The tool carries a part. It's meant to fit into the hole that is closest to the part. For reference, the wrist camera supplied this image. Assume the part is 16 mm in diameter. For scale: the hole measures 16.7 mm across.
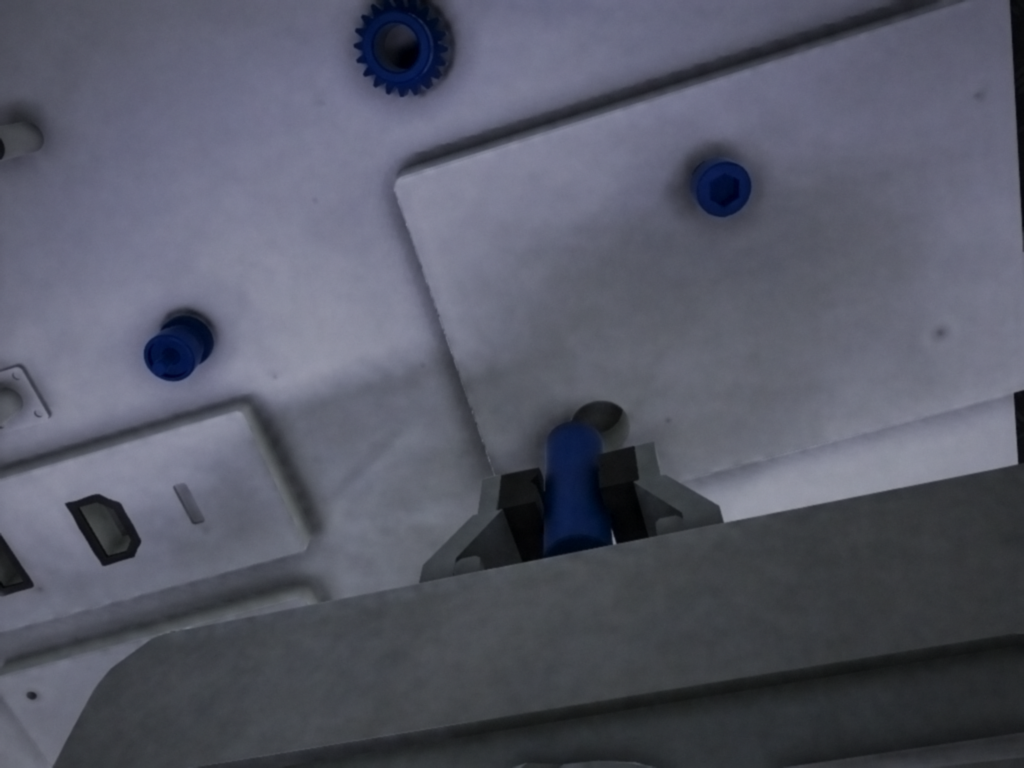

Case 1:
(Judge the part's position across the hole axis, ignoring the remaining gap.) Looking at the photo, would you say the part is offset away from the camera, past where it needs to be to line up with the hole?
Yes
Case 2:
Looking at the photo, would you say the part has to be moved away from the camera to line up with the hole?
No
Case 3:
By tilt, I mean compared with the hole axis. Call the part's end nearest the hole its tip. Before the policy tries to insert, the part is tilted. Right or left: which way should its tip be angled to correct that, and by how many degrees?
Left, 5 degrees
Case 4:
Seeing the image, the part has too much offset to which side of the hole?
The left
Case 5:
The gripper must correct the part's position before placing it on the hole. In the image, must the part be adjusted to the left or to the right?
To the right
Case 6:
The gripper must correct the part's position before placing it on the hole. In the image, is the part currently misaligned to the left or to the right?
To the left
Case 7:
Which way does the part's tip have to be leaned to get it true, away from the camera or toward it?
Away
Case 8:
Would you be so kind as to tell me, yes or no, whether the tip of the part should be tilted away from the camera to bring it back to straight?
Yes
